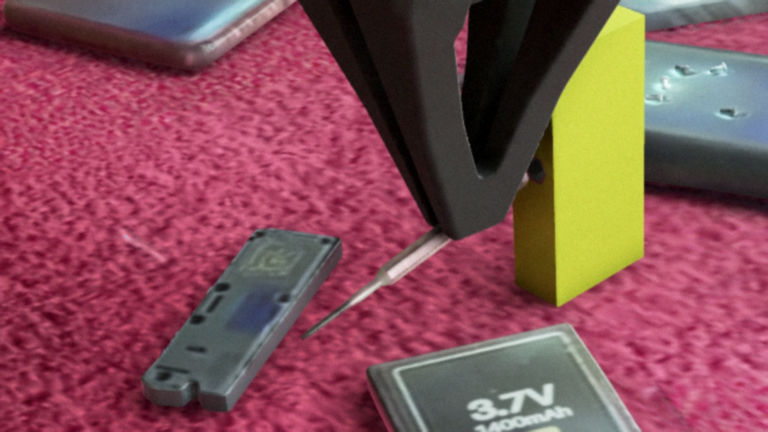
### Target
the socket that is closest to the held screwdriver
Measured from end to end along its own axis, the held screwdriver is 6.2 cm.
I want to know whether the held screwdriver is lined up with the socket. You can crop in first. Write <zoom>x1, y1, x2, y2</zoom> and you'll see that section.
<zoom>410, 70, 590, 250</zoom>
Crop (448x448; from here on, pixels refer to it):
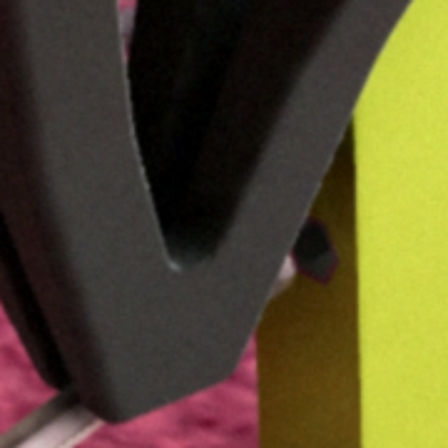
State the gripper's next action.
Tilt the held screwdriver's back end 8° up in the image and 12° toward the camera, pivoting on its leading end. Then guide it straight in.
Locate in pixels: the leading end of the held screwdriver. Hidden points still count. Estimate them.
x=283, y=258
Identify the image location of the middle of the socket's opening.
x=310, y=247
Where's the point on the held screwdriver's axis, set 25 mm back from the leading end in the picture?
x=68, y=418
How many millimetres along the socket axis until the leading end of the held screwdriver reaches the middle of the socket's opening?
3.3 mm
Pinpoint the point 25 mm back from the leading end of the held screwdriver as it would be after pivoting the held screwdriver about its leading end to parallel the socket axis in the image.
x=73, y=370
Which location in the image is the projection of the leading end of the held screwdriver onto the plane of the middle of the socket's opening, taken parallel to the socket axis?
x=309, y=244
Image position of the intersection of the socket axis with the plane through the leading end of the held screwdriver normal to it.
x=283, y=261
